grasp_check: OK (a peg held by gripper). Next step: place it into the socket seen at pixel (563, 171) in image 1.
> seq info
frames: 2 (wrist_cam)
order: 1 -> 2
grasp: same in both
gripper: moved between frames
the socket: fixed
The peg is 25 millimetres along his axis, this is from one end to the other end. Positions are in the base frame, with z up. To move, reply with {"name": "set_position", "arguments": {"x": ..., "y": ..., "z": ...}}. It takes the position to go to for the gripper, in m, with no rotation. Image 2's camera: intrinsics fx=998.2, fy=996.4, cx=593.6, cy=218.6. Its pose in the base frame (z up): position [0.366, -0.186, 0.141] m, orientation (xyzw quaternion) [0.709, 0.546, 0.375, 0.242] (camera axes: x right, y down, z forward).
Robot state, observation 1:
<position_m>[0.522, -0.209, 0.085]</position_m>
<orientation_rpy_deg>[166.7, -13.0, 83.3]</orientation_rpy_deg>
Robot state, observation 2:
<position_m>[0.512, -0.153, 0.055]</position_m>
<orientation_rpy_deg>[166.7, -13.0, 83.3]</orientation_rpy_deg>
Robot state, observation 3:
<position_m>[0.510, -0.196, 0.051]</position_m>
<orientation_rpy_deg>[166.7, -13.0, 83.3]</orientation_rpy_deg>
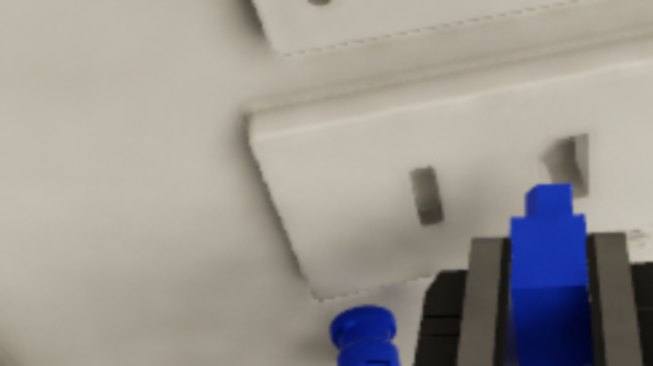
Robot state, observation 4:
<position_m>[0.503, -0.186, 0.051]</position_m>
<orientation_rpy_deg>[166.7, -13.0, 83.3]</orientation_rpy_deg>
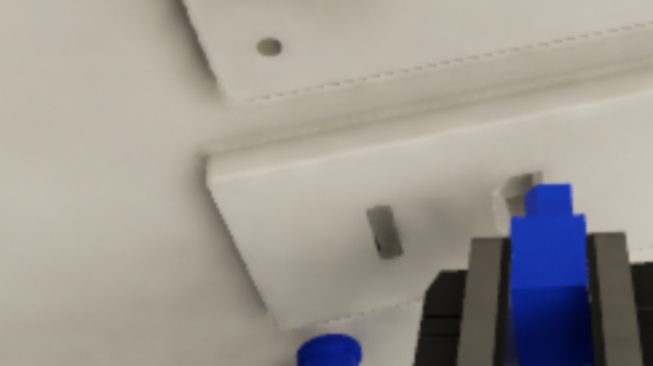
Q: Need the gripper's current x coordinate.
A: 0.503

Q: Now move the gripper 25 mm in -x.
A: {"name": "set_position", "arguments": {"x": 0.478, "y": -0.186, "z": 0.051}}

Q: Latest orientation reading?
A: [166.7, -13.0, 83.3]
